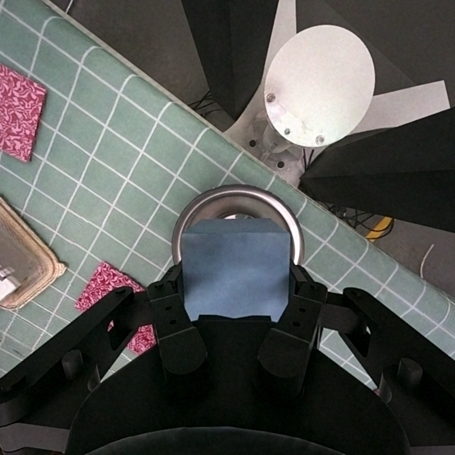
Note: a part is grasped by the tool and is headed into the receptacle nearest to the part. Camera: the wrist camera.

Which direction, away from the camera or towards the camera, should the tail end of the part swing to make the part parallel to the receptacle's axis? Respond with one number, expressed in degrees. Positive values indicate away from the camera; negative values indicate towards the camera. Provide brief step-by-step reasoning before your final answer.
If it were straight, the part would be seen about 21° from end-on
It's seen about 18° from end-on
Its tail end leans 21 - 18 = 3° towards the camera, so its leading end points away from the camera
Final answer: 3
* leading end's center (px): (236, 254)
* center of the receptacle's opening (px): (236, 252)
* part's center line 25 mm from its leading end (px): (236, 263)
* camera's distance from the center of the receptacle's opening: 20.1 cm
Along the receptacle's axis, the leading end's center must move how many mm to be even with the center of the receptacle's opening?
Can't tell exactly from this far: roughly 2 to 23 mm. A closer look would help.
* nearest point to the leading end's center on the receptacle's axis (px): (236, 254)
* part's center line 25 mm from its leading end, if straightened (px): (235, 264)
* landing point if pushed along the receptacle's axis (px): (236, 252)
